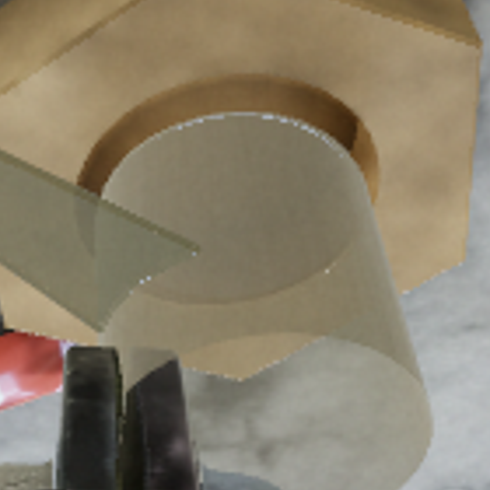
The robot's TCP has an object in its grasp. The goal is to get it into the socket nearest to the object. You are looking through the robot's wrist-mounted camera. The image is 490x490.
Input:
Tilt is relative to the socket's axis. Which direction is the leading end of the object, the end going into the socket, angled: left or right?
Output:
right
